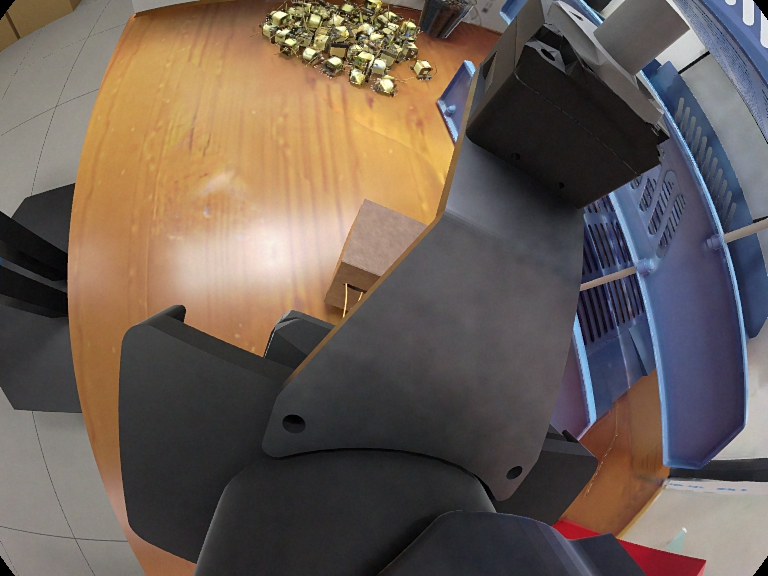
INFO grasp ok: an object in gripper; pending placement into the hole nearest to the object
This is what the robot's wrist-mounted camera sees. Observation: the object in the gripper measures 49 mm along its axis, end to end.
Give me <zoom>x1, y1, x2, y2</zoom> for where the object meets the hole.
<zoom>320, 240, 420, 340</zoom>
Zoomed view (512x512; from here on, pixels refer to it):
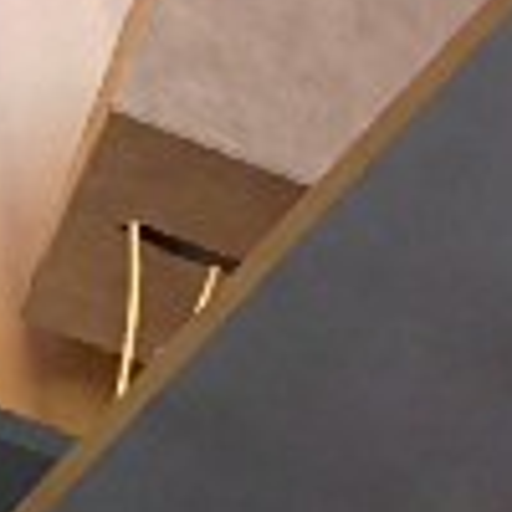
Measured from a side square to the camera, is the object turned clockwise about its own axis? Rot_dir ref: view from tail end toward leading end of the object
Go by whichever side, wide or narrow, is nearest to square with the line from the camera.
yes
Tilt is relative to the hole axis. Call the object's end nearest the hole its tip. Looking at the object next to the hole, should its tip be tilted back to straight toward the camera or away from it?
Its tip should be tilted back toward the camera.
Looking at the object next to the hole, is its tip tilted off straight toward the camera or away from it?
Its tip is tilted off away from the camera.
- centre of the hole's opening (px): [226, 265]
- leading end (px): [224, 272]
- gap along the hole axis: 1 mm
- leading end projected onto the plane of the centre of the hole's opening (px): [227, 263]
